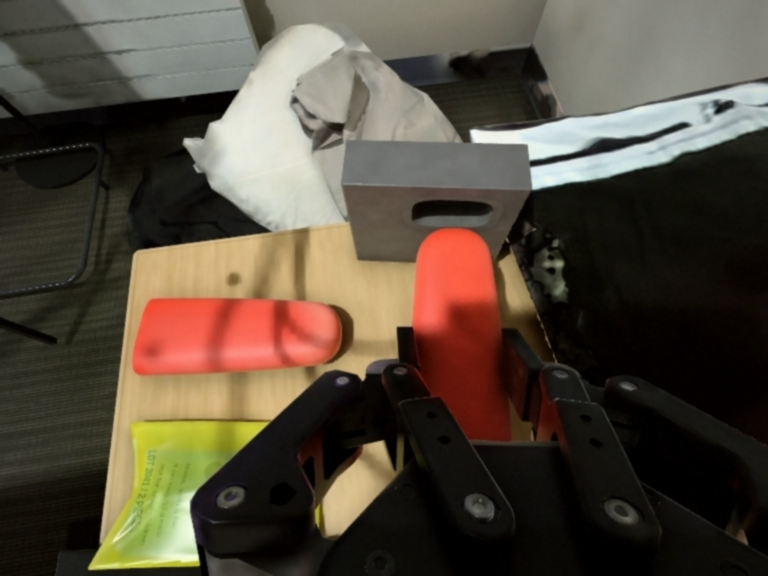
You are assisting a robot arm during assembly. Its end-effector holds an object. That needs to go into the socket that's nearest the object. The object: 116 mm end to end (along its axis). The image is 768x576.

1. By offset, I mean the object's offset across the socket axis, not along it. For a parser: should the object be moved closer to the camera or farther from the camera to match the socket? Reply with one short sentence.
It should be moved closer to the camera.
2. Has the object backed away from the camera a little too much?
Yes
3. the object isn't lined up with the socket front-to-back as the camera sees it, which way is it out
back, away from the camera
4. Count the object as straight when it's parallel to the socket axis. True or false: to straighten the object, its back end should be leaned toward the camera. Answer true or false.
true
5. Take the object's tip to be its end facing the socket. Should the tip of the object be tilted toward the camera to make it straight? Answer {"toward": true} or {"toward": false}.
{"toward": false}
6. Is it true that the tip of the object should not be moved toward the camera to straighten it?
Yes
